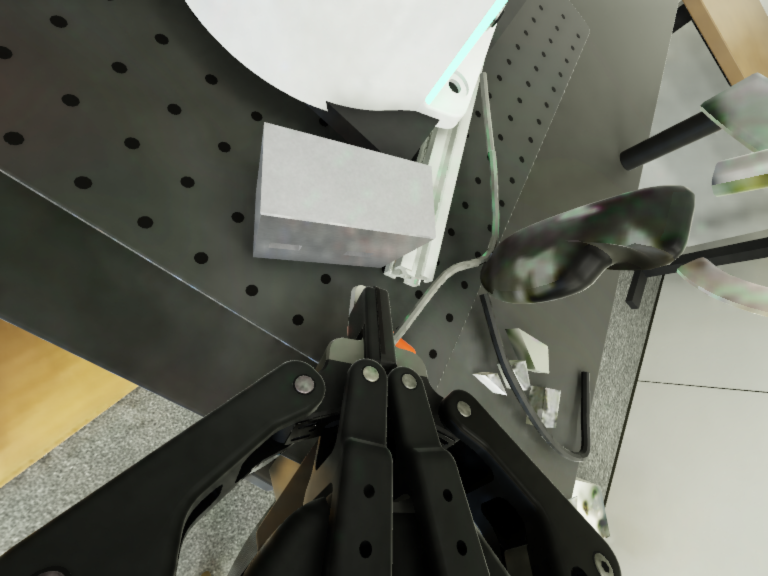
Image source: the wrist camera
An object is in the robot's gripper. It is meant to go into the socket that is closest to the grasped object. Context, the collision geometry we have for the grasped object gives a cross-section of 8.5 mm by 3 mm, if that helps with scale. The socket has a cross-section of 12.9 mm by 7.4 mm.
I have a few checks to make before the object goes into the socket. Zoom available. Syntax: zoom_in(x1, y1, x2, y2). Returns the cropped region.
zoom_in(320, 230, 420, 330)
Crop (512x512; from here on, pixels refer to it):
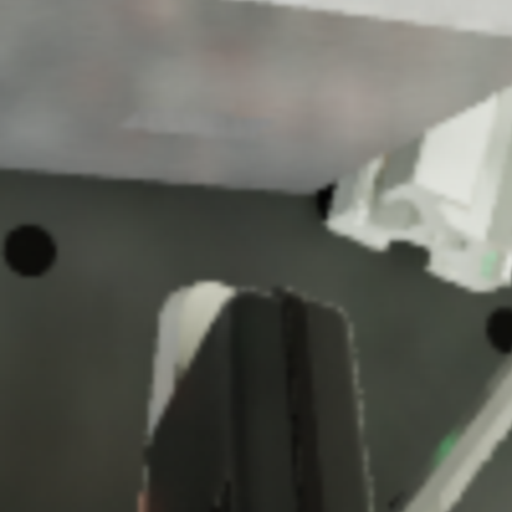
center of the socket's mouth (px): [197, 123]
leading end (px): [211, 287]
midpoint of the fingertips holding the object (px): [245, 367]
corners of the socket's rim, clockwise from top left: [118, 127], [144, 105], [277, 119], [246, 140]
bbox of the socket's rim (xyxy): [118, 105, 277, 140]
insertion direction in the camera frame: [-0.03, -0.98, 0.17]
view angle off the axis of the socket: 73.6 degrees
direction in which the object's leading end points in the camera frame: [0.07, -0.94, 0.33]

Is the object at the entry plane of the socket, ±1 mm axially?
no
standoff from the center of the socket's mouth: 16 mm
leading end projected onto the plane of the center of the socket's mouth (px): [208, 121]

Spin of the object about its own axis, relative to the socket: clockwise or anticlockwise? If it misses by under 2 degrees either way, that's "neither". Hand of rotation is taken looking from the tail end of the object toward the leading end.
clockwise

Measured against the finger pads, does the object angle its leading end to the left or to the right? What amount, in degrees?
Can't tell exactly from this view: somewhere between 27.0 degrees left and 8.0 degrees right. A closer look or another angle would help.

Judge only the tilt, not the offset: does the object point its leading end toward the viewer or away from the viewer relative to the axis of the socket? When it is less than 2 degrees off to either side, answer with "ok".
away

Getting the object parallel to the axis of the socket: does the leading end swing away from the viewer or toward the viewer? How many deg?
9.0 degrees toward
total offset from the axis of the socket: 1 mm
